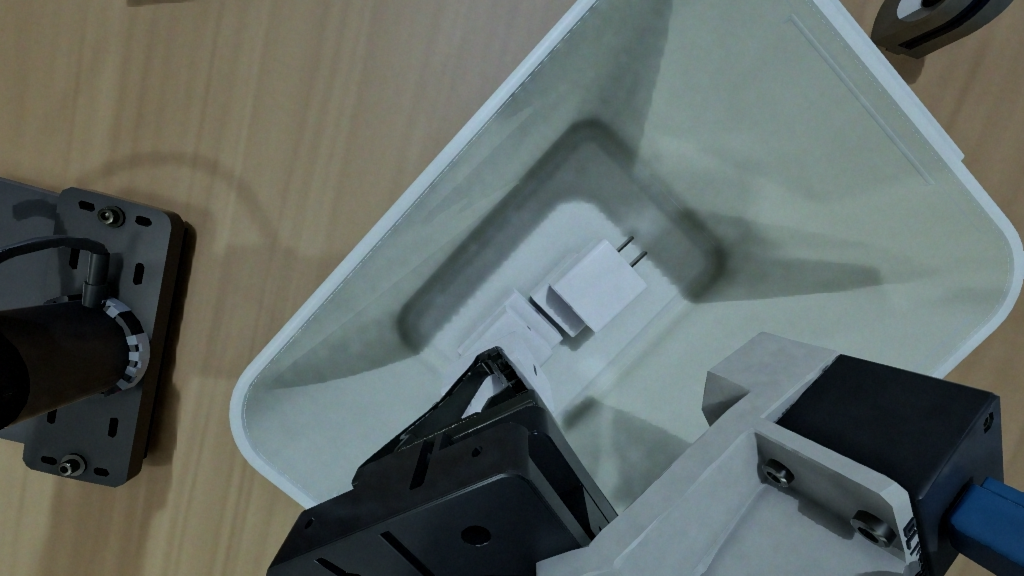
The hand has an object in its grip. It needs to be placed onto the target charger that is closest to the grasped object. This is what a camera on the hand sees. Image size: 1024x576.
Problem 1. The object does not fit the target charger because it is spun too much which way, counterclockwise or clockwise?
clockwise
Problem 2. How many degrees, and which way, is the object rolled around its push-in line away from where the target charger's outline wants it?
16.5° clockwise.
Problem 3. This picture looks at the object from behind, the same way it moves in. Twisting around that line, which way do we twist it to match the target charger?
Counterclockwise.
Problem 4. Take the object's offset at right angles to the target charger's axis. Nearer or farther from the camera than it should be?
farther
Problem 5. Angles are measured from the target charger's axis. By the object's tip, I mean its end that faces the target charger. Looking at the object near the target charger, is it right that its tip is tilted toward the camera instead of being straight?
Yes
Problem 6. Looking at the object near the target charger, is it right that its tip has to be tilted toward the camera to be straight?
No
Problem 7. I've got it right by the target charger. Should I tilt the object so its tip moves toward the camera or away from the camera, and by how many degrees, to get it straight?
Tip away from the camera, 13.7°
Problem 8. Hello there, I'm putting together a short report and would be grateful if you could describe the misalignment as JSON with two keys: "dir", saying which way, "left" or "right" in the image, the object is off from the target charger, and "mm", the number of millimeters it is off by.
{"dir": "left", "mm": 4.2}
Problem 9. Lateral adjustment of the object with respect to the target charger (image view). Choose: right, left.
Right
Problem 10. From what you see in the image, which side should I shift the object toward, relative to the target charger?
The right
